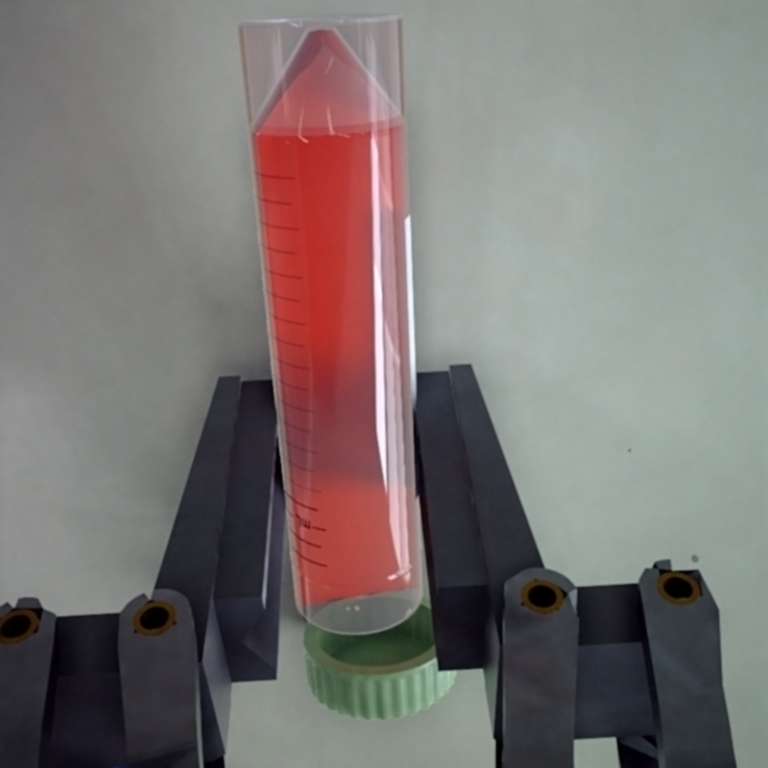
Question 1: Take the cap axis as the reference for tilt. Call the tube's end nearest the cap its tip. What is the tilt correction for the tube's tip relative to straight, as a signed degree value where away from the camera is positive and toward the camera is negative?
-7°
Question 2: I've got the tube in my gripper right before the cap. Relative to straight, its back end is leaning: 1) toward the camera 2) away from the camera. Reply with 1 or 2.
1
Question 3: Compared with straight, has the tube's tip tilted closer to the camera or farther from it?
Farther from the camera.
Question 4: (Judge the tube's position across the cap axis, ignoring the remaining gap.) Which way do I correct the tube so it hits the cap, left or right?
right
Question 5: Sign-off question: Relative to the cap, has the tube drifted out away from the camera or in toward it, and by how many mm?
In toward the camera, 4.4 mm
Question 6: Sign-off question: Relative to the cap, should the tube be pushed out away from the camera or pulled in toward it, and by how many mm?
Out away from the camera, 4.4 mm
